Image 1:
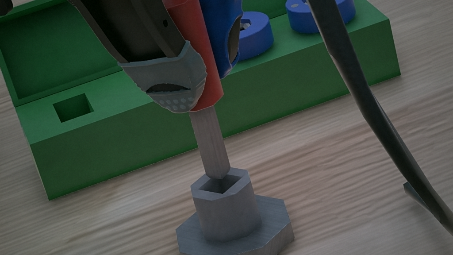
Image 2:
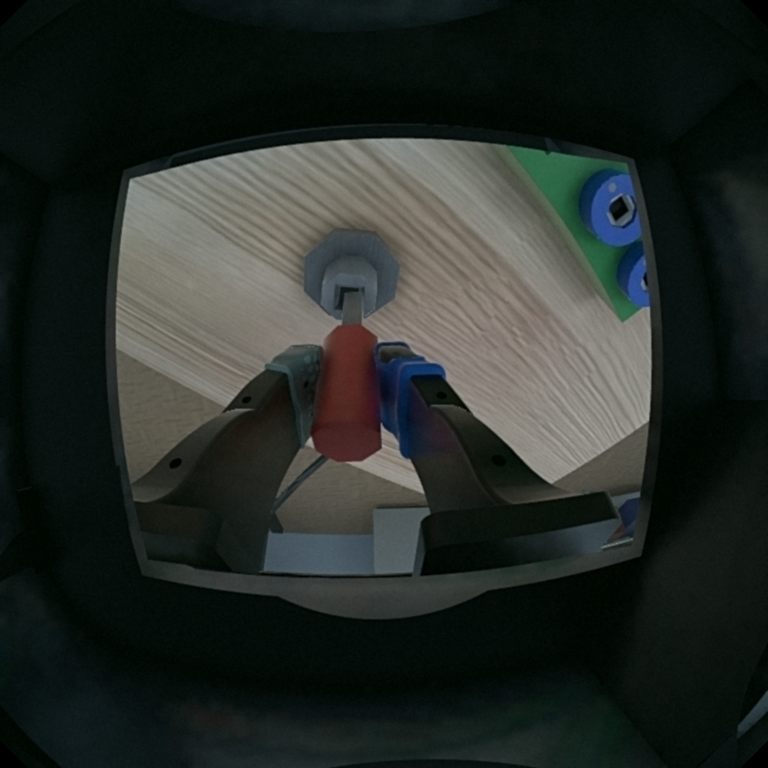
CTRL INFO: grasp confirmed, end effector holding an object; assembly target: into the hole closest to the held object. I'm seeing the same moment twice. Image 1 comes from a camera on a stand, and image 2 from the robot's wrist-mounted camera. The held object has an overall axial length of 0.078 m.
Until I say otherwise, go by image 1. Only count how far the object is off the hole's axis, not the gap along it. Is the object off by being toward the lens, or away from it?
Away from the lens, 2.9 mm.
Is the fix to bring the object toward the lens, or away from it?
Toward the lens, 2.9 mm.
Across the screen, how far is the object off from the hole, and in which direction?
0.6 mm to the right
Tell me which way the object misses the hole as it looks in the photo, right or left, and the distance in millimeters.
Right, 0.6 millimeters
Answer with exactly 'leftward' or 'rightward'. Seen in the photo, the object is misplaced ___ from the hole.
rightward
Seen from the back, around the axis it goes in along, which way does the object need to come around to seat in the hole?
Clockwise
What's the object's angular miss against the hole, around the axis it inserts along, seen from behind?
9 degrees counterclockwise
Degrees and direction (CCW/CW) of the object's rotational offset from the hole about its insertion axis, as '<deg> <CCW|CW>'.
9 CCW
